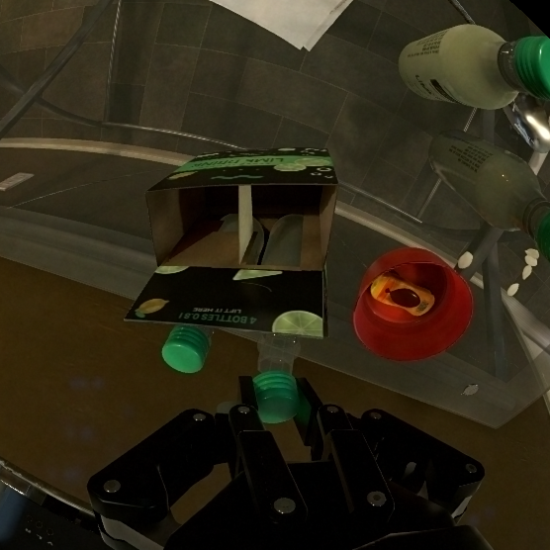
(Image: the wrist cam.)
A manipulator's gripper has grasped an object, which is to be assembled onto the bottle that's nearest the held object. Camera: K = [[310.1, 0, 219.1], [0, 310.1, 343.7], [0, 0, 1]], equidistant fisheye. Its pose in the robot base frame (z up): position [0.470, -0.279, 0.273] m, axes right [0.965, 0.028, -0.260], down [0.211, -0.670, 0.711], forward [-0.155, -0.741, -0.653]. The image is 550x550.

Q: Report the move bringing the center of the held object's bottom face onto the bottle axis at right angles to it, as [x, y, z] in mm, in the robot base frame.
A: [-0.9, 4.5, 0.0]
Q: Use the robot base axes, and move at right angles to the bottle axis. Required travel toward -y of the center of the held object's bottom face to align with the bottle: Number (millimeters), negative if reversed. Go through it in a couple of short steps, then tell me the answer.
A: Move to the right ≈ -0.6 mm, along [1.00, 0.05, 0.00]
Move away from the viewer ≈ -4.6 mm, along [0.05, -1.00, 0.00]
y: -0.6 × 0.05 + -4.6 × -1.0 = 4.6 mm
Answer: -4.6
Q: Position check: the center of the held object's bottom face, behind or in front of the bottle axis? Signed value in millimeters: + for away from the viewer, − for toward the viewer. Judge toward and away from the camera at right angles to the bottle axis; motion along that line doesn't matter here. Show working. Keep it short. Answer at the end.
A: Leading end at [272, 385], bottle at [274, 367]
Gap along the axis ≈ 8.6 mm
Pushed straight on, it lands at [275, 373]
Its miss has a component of 5.2 px away from the viewer
Scale that way ≈ 1.13 px/mm
Offset = 5.2 / 1.13 = 4.6 mm
Answer: 4.6
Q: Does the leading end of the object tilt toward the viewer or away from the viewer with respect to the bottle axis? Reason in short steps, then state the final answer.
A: Leading end at [272, 385]
10 mm back along its center line: [274, 400]
If it were straight, that would be at [269, 400]
The difference has a component of 0.7 px toward the viewer
At about 1.05 px/mm, that's 0.7 / 1.05 = 0.7 mm
Its tail end leans asin(0.7 / 10) = 4° that way, so its leading end points away from the viewer
Answer: away
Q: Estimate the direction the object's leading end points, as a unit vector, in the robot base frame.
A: [-0.25, -0.08, -0.97]
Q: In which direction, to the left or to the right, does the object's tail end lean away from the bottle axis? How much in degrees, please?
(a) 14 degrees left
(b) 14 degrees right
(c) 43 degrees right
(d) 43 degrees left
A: b
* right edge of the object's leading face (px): [296, 385]
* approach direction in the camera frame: [0.26, -0.71, 0.65]
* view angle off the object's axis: 52 degrees
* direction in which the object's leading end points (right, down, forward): [0.01, -0.69, 0.73]
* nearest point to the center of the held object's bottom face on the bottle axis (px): [272, 380]
